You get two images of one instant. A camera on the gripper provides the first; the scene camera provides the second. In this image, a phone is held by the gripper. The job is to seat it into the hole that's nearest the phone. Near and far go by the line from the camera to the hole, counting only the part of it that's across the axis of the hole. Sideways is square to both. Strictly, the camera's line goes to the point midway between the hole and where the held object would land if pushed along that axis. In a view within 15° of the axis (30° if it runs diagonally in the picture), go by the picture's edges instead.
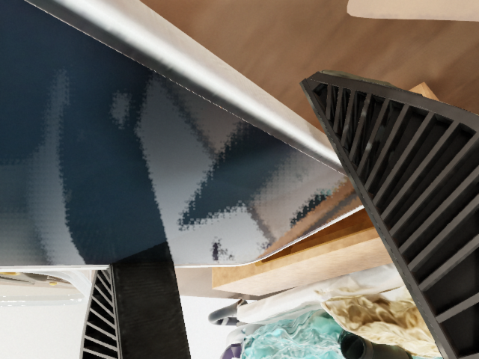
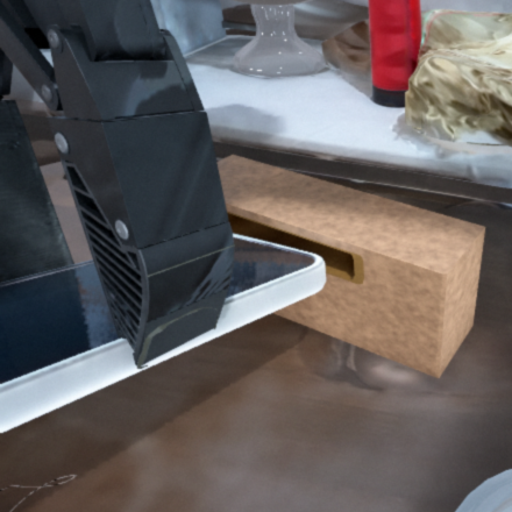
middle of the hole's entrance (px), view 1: x=321, y=228
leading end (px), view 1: x=308, y=224
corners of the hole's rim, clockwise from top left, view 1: x=259, y=238, x=402, y=181, x=412, y=213, x=261, y=263
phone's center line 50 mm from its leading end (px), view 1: x=248, y=212
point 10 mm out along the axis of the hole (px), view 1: x=309, y=223
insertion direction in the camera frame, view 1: [0.73, 0.31, 0.60]
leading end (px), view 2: x=274, y=253
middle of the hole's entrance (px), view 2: x=277, y=242
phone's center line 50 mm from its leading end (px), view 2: x=167, y=288
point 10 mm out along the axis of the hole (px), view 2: x=262, y=252
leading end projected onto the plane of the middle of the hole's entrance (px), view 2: x=283, y=247
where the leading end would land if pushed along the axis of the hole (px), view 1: x=316, y=227
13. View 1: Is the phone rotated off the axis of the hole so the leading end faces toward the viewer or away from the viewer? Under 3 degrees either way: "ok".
away
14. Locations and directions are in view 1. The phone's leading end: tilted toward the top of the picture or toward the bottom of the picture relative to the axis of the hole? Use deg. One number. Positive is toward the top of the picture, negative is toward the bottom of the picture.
5
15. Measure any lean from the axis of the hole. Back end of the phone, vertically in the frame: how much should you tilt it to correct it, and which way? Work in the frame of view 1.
5°, up
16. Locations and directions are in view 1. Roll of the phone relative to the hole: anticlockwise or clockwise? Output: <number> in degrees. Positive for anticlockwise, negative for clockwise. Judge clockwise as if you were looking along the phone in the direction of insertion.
9
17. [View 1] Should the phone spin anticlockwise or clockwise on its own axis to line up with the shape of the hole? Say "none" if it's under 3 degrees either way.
clockwise
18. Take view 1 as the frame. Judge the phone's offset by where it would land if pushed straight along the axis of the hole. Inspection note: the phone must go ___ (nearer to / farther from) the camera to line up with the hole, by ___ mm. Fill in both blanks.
Nearer to, 3.3 mm
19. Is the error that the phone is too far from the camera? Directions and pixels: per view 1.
Yes
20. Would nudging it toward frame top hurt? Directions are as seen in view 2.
No
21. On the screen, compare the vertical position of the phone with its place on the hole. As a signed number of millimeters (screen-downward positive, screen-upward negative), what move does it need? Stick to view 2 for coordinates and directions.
-3.2 mm
